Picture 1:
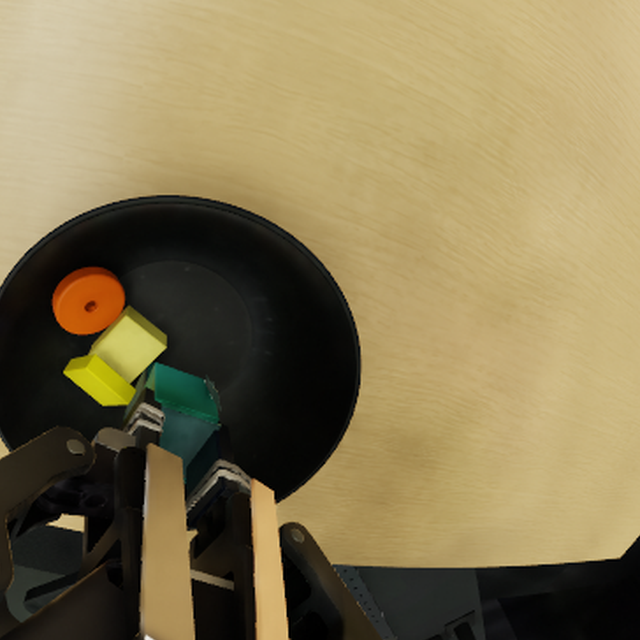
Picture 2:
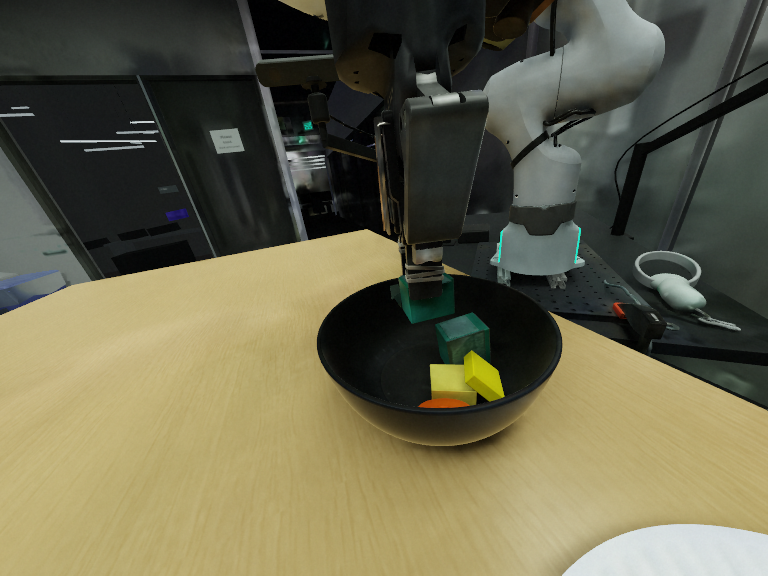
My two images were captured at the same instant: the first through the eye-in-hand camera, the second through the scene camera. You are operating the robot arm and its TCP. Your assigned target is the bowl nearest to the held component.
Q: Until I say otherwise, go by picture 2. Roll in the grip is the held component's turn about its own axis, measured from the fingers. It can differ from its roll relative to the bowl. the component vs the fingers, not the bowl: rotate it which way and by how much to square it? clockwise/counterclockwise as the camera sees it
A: clockwise, 7°
